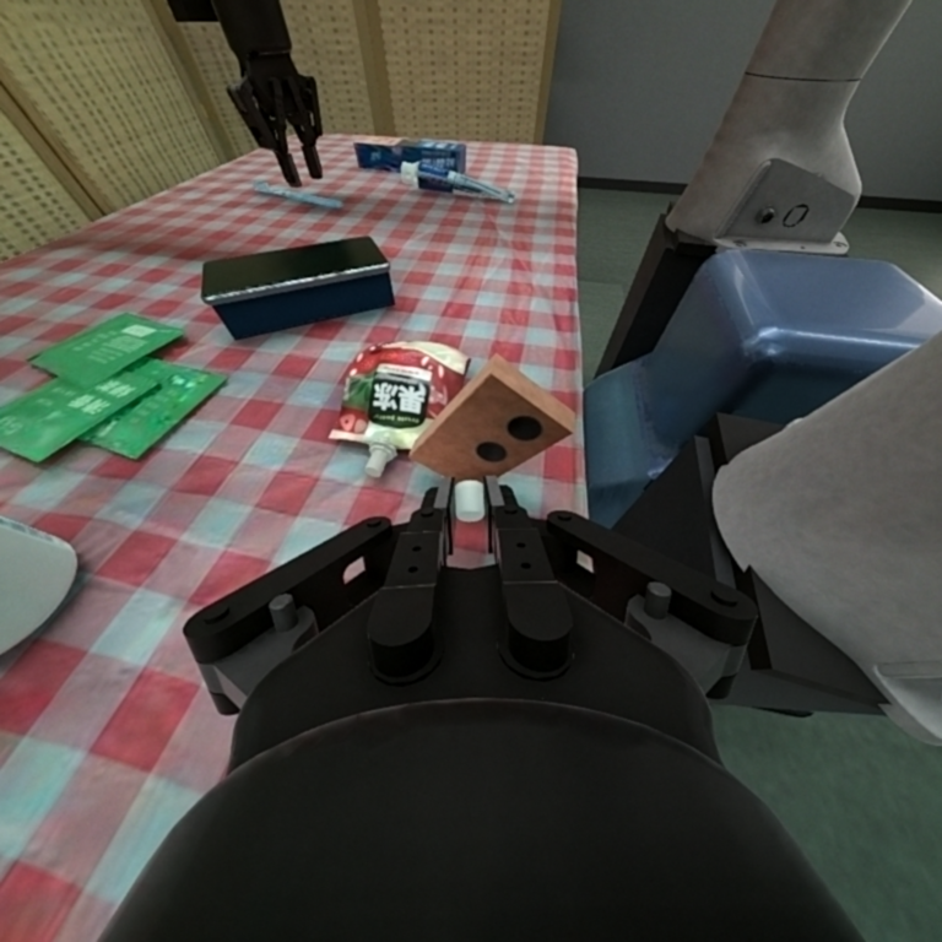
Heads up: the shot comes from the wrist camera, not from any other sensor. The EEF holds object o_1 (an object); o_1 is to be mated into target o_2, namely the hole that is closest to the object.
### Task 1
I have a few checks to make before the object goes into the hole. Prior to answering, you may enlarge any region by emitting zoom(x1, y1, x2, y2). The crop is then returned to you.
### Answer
zoom(400, 380, 530, 510)
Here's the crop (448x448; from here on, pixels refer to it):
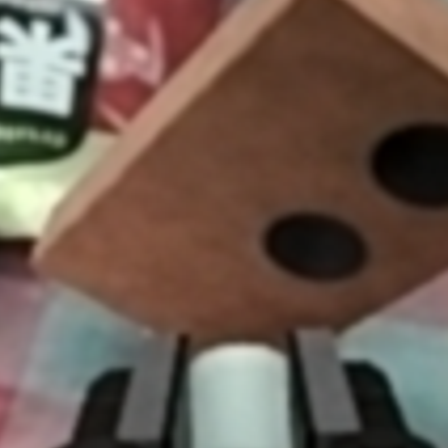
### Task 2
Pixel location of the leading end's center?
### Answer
x=240, y=369
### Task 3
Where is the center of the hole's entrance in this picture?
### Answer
x=314, y=248
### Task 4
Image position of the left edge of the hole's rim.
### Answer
x=264, y=237
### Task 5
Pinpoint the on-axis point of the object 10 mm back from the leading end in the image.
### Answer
x=241, y=431
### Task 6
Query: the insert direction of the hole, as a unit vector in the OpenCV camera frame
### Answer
[0.20, -0.81, 0.56]
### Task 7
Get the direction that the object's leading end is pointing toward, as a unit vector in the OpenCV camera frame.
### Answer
[-0.02, -0.86, 0.52]
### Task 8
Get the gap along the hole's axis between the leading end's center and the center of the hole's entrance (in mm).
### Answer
22.0 mm
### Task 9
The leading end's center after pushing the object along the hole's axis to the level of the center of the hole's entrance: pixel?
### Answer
x=268, y=254
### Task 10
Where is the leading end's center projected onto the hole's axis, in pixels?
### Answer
x=289, y=366
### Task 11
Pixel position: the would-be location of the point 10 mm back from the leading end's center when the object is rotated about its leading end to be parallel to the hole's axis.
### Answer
x=226, y=428
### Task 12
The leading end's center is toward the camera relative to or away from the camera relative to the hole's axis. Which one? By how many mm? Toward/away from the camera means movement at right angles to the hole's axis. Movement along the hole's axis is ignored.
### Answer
away, 3.9 mm
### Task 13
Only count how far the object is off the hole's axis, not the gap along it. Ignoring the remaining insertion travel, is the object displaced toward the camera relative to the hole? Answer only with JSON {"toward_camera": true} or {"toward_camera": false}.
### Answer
{"toward_camera": false}
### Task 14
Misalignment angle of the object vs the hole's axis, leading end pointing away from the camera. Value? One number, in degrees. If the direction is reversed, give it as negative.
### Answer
-2
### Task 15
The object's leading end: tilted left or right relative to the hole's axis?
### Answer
left
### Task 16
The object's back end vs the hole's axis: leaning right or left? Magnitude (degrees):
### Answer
right, 13°
